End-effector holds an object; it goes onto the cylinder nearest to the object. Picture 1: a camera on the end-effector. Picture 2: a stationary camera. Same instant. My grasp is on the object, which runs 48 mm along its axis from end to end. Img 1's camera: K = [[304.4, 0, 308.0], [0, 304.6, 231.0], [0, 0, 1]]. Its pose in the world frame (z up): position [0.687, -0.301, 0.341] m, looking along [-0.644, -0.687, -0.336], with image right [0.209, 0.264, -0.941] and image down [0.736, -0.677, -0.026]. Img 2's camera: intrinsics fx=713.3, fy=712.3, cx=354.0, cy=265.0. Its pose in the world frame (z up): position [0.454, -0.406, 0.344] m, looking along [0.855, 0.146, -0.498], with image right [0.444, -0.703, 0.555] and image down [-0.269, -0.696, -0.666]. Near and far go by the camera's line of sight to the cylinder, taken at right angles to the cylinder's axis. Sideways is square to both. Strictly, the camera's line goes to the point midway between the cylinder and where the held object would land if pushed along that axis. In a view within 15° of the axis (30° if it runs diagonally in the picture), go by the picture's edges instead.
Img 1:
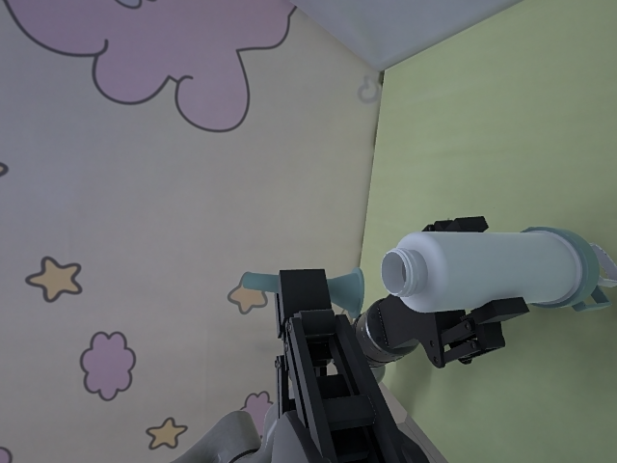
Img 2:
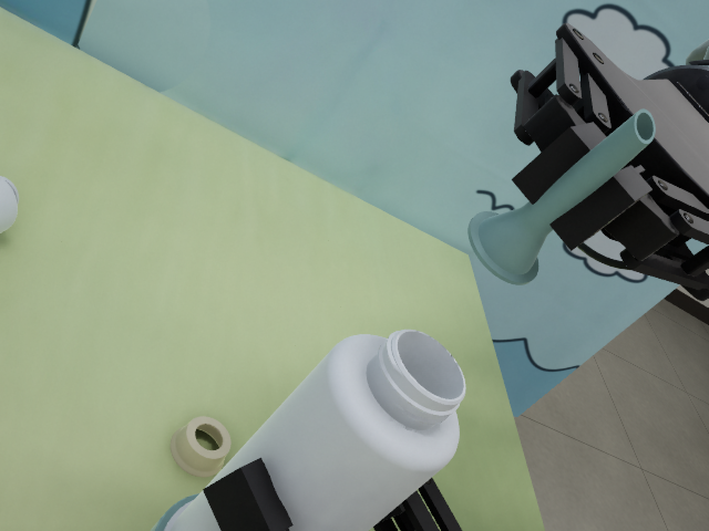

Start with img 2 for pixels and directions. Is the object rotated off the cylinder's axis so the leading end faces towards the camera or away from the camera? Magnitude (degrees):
Away, 13°
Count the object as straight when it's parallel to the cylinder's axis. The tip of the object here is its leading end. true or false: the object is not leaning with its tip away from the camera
false
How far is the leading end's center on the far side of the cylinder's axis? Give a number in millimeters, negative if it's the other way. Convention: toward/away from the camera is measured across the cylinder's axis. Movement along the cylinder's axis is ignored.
15
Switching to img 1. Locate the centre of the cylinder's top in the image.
x=392, y=272
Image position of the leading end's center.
x=356, y=292
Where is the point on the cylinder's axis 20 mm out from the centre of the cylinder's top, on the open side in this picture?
x=358, y=273
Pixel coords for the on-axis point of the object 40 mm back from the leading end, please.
x=263, y=282
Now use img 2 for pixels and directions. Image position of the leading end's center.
x=502, y=248
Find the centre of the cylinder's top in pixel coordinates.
x=431, y=363
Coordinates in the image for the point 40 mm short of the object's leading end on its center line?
x=621, y=146
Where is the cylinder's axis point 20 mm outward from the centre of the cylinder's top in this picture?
x=482, y=314
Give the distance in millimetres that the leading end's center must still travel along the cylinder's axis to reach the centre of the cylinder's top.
30 mm
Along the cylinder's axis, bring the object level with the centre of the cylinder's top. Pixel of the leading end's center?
x=430, y=322
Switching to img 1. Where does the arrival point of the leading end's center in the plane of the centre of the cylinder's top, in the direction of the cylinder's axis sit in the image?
x=413, y=290
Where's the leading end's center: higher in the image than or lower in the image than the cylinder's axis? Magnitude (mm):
Lower, 9 mm
